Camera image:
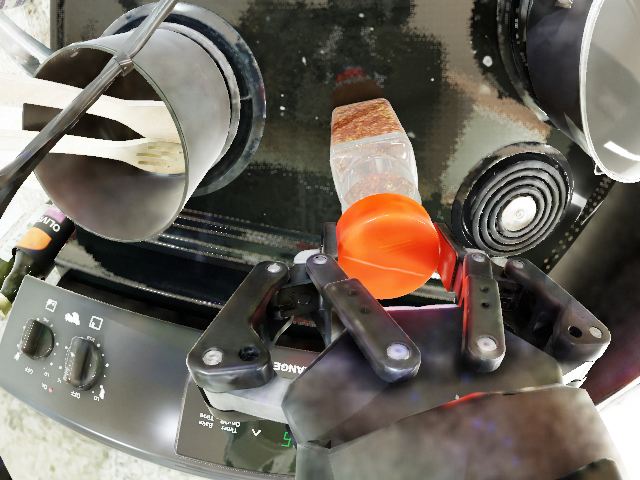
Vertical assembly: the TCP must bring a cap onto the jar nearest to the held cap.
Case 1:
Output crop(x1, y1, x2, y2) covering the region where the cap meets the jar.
crop(320, 130, 510, 320)
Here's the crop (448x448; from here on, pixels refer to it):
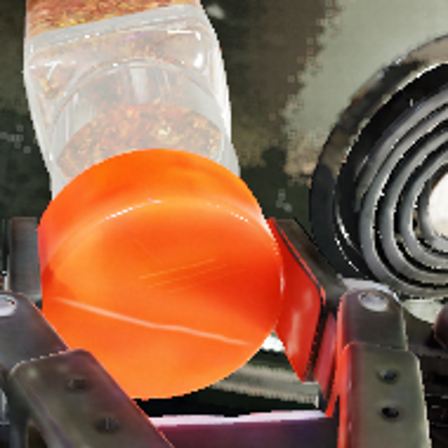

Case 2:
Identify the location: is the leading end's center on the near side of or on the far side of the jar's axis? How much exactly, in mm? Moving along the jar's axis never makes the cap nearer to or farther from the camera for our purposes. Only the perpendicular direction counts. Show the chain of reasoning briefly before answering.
Leading end at (149, 253), jar at (146, 186)
Gap along the axis ≈ 26.0 mm
Pushed straight on, it lands at (139, 188)
Its miss has a component of 0.6 px to the far side
Scale that way ≈ 3.07 px/mm
Offset = 0.6 / 3.07 = 0.2 mm
So: far side, 0.2 mm

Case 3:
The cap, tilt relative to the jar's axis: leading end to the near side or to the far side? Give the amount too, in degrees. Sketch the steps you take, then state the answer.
Leading end at (149, 253)
20 mm back along its center line: (163, 306)
If it were straight, that would be at (159, 313)
The difference has a component of 5.8 px to the near side
At about 3.25 px/mm, that's 5.8 / 3.25 = 1.8 mm
Its rear end leans asin(1.8 / 20) = 5° that way, so its leading end points to the far side
So: far side, 5°

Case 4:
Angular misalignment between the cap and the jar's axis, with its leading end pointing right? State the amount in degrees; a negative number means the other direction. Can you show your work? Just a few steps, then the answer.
Leading end at (149, 253)
20 mm back along its center line: (163, 306)
If it were straight, that would be at (159, 313)
The difference has a component of 5.1 px right
At about 4.63 px/mm, that's 5.1 / 4.63 = 1.1 mm
Its rear end leans asin(1.1 / 20) = 3° that way, so its leading end points left
So: -3
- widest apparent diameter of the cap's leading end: 234 px
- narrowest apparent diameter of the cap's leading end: 190 px
